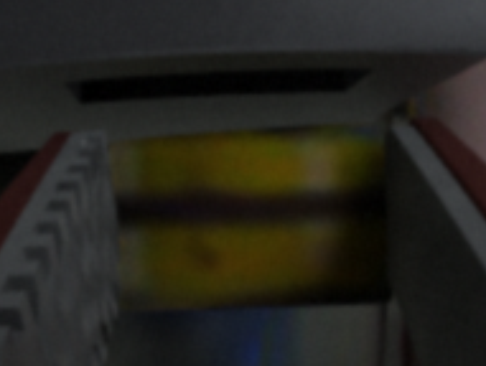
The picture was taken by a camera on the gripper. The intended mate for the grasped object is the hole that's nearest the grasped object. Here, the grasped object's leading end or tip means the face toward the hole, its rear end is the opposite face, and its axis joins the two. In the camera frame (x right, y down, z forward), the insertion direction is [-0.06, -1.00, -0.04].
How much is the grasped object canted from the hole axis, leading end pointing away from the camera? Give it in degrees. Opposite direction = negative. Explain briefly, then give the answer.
If it were straight, the grasped object would be seen about 82° from end-on
It's seen about 84° from end-on
Its rear end leans 84 - 82 = 2° further from the camera, so its leading end points nearer to the camera
=> -2
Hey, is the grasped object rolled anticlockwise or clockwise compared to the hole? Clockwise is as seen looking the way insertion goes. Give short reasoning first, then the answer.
Across its leading end, its midline runs from (116, 143) to (378, 125)
Matched to the hole, that would run from (112, 142) to (373, 127)
So it's rolled about 9° anticlockwise
=> anticlockwise
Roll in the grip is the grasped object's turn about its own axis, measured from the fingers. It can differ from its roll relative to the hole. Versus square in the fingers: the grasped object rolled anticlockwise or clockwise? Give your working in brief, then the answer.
Across its leading end, its midline runs from (116, 143) to (378, 125)
Square in the fingers, that would run from (114, 143) to (376, 126)
So it's rolled about 3° anticlockwise
=> anticlockwise
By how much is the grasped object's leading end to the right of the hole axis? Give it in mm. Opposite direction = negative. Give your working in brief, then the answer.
Leading end at (246, 133), hole at (217, 84)
Gap along the axis ≈ 6.8 mm
Pushed straight in, it lands at (243, 82)
Its miss has a component of 25.3 px to the right
Scale that way ≈ 7.62 px/mm
Offset = 25.3 / 7.62 = 3.3 mm
=> 3.3
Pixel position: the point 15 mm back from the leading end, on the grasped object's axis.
(253, 247)
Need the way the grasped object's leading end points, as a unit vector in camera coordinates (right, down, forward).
[-0.07, -0.99, -0.09]
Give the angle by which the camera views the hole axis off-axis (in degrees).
77
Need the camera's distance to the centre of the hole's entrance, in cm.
7.9 cm
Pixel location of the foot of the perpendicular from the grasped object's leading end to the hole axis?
(220, 134)
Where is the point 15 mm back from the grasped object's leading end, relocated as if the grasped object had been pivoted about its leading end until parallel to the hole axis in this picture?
(253, 248)
